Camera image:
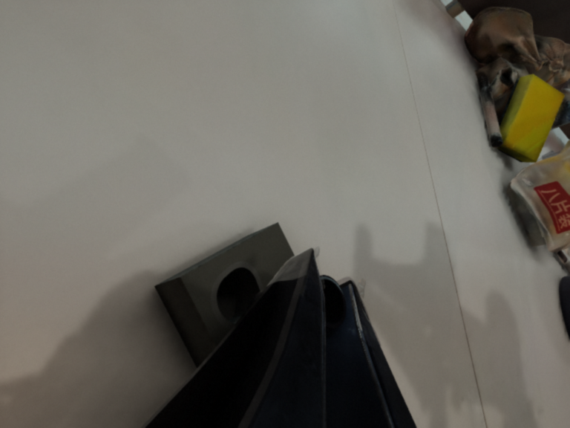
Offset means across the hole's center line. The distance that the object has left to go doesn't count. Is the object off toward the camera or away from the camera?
away from the camera

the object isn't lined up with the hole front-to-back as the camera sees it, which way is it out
back, away from the camera

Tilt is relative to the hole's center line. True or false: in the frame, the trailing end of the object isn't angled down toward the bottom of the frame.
True

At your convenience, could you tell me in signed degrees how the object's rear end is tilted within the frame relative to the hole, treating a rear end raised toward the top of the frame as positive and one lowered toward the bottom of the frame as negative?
+6°

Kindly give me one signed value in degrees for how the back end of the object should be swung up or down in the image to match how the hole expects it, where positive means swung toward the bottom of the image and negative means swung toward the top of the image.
+6°

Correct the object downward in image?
No

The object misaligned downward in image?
Yes

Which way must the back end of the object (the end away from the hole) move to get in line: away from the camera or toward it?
Toward it

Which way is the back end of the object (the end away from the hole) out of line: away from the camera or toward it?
Away from the camera

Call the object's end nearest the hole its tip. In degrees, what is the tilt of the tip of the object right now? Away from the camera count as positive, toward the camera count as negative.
-4°
